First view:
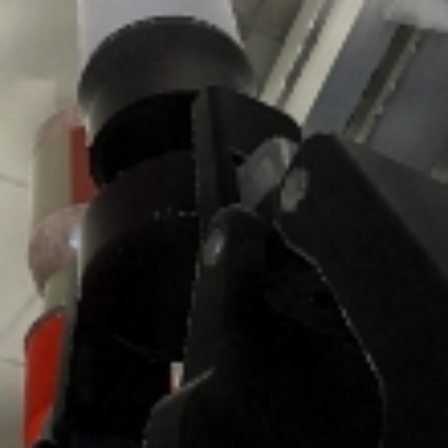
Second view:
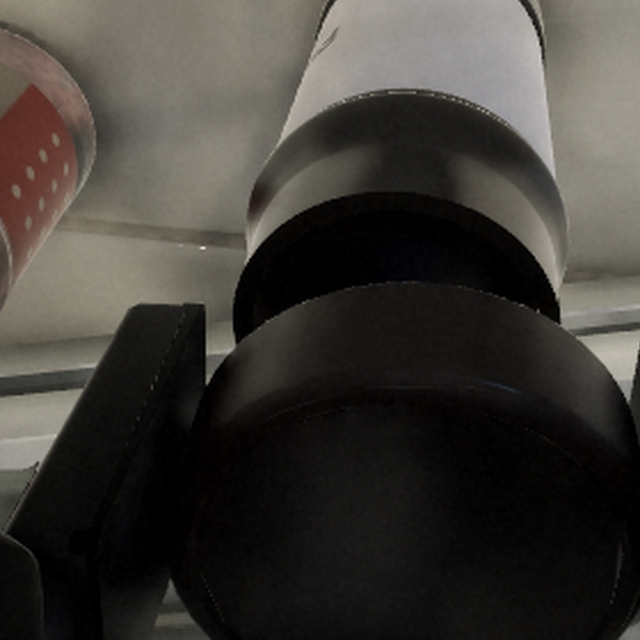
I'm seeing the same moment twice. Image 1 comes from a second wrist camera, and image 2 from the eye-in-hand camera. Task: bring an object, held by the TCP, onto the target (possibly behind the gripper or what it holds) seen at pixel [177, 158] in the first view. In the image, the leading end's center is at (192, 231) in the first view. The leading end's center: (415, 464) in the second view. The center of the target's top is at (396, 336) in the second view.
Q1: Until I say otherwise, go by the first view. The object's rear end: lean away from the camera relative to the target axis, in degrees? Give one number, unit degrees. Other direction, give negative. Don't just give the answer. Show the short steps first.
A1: If it were straight, the object would be seen about 51° from end-on
It's seen about 50° from end-on
Its rear end leans 51 - 50 = 1° nearer to the camera, so its leading end points further from the camera
Final answer: -1
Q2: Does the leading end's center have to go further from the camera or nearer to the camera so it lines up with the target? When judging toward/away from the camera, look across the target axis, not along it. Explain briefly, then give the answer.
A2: The first view: leading end at (192, 231), target at (177, 158)
The second view: leading end at (415, 464), target at (396, 336)
Let g be the gap along the axis, d the offset away from the first view's camera, and s the offset to the right in the first view
s ≈ 0.5 mm
In the first view it looks 14.5 mm out along the axis: 0.72 g + 0.69 d = 14.5
In the second view it looks 3.3 mm across the axis (right is positive): -0.78 d + 0.63 s = 3.3
Solving: g = 23.8 mm, d = -3.8 mm
Final answer: further
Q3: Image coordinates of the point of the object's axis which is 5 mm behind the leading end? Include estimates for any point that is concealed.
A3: (195, 252)
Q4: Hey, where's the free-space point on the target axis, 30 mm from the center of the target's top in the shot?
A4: (195, 271)
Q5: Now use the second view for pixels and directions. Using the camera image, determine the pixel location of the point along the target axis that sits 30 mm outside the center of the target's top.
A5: (376, 521)
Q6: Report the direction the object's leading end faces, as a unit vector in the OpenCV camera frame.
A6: [0.01, -0.54, 0.84]
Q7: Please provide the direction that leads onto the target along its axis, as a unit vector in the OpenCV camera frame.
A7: [0.02, -0.55, 0.83]
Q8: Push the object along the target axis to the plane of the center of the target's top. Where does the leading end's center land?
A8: (425, 326)
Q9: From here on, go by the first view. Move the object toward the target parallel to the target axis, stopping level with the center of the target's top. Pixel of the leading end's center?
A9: (177, 145)
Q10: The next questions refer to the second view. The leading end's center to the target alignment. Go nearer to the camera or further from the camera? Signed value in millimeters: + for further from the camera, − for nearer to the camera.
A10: 1.9
